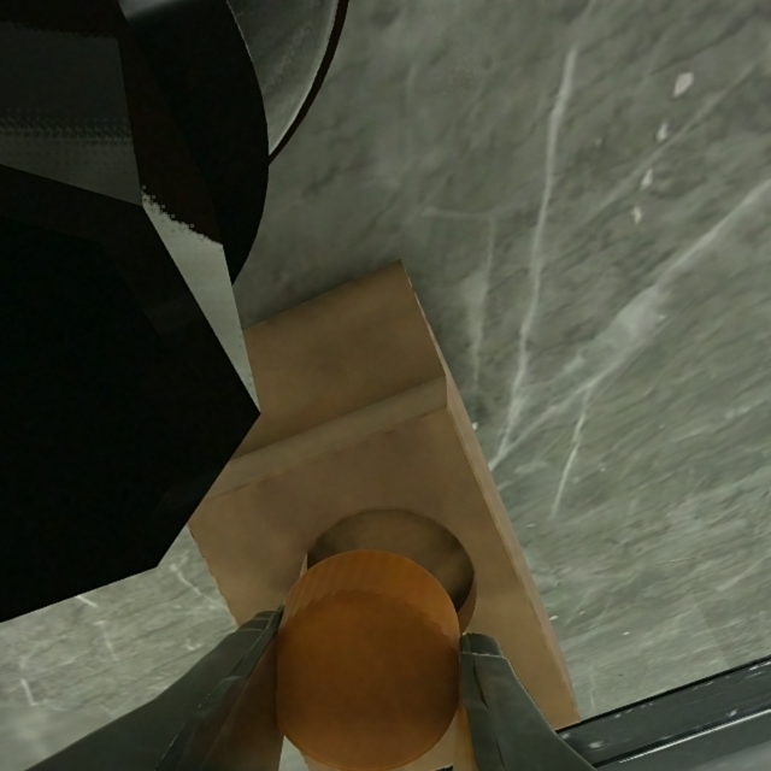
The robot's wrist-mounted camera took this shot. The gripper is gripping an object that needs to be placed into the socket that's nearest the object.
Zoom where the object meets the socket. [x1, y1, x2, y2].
[70, 360, 480, 770]
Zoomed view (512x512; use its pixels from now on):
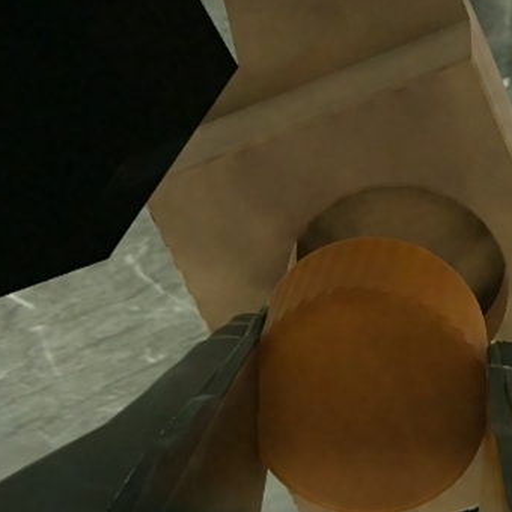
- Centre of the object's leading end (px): x=373, y=345
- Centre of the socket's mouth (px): x=397, y=287
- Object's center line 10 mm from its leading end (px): x=368, y=384
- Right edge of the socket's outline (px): x=507, y=301
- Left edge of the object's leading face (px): x=260, y=330
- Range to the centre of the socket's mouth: 15.6 cm
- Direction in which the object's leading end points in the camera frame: [0.04, -0.18, 0.98]
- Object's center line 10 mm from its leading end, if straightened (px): x=367, y=388
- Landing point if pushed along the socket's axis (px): x=378, y=305
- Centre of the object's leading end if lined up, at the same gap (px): x=393, y=325

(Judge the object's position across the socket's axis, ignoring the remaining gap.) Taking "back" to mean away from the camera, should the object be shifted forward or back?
forward

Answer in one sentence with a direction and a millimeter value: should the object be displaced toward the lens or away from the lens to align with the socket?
It should be displaced 3 mm toward the lens.

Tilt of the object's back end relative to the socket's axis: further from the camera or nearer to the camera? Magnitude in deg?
3° nearer

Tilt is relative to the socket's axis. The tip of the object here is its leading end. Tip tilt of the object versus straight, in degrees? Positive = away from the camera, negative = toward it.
+3°
